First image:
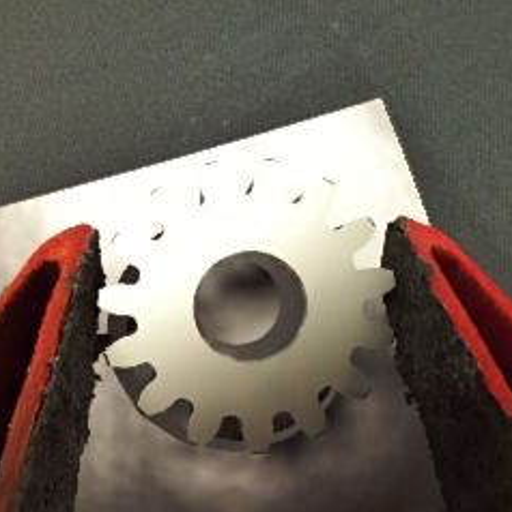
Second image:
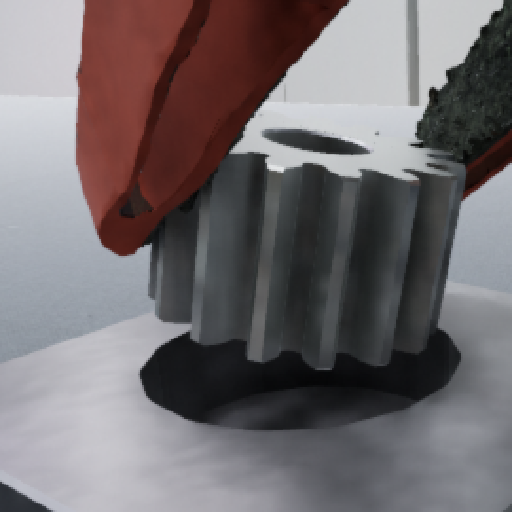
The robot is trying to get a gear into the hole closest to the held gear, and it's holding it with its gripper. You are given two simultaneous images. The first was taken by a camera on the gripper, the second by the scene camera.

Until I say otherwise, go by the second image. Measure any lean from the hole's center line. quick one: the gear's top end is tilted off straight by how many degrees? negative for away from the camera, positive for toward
+2°
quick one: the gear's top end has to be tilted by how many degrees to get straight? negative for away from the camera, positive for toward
-2°
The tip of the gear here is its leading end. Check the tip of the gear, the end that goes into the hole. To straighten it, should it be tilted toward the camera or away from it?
Toward the camera
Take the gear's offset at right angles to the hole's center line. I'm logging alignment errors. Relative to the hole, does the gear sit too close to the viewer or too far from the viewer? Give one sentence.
It sits too far from the viewer.
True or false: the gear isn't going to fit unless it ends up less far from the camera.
True
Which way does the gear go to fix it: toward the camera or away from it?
Toward the camera, 4.9 mm.
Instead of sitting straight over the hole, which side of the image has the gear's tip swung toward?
Left
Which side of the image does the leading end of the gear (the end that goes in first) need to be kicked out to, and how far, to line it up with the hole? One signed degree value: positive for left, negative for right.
-11°
